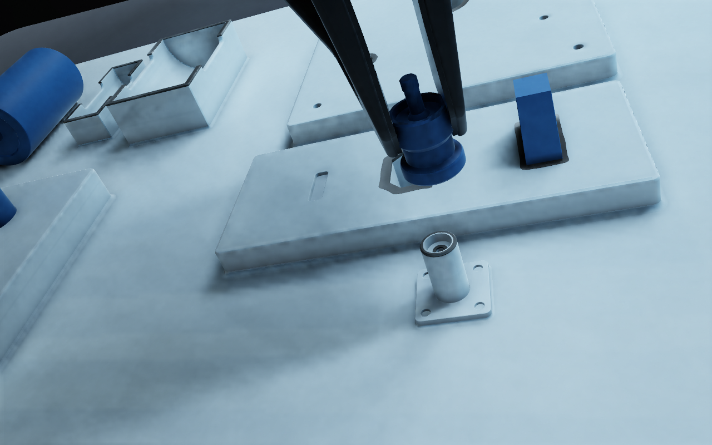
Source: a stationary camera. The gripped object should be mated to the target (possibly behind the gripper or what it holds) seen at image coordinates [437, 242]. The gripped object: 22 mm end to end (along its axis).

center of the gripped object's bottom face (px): (434, 167)
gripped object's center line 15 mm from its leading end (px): (416, 106)
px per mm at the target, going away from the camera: 2.9
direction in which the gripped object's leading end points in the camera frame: [0.31, 0.75, 0.58]
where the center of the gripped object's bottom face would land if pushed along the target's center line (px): (450, 225)
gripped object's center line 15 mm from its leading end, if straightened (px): (417, 106)

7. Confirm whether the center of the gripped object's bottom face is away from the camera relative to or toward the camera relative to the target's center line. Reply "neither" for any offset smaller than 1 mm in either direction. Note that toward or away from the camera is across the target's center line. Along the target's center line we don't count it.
away

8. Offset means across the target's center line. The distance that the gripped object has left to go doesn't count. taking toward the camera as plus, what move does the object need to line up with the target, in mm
+4.5 mm

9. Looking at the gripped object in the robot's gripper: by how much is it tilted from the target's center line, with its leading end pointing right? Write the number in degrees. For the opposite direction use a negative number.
0.8

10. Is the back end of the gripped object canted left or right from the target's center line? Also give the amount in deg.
0.8 degrees left

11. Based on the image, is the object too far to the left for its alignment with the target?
No
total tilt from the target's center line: 0.8 degrees
